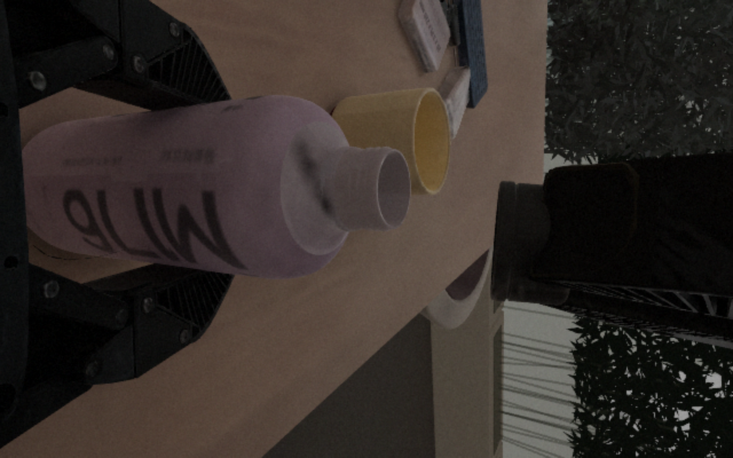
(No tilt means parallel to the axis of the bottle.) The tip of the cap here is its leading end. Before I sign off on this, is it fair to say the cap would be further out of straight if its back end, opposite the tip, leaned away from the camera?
Yes
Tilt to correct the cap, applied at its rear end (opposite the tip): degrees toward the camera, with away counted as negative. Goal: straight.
14°
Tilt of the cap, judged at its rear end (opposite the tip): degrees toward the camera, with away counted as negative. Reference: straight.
-14°
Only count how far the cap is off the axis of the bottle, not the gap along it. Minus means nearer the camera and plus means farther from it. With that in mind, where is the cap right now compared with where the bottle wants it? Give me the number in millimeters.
-3.4 mm
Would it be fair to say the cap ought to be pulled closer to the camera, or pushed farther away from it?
pushed
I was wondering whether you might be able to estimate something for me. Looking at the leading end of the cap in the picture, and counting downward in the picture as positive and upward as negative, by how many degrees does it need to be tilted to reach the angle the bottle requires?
+2°
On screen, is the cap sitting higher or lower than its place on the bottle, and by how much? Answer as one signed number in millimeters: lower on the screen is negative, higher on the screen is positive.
-13.0 mm
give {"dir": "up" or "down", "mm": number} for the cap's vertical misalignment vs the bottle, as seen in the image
{"dir": "down", "mm": 13.0}
